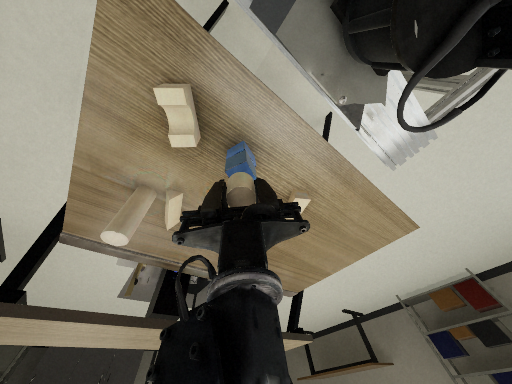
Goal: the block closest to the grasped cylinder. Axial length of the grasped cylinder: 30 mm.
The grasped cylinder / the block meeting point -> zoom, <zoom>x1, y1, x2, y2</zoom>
<zoom>180, 140, 280, 240</zoom>
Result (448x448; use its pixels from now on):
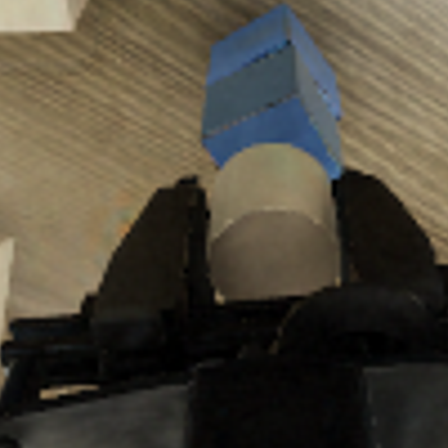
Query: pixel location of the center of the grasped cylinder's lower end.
[273, 195]
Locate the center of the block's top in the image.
[273, 160]
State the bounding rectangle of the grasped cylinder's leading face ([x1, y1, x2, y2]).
[213, 142, 331, 244]
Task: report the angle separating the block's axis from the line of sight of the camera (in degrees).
33
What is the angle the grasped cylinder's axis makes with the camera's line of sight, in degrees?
30
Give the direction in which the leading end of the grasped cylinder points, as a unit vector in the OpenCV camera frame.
[-0.09, -0.55, 0.83]
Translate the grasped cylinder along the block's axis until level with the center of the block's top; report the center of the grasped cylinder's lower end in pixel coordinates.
[272, 161]
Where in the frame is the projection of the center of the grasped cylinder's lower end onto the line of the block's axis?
[274, 194]
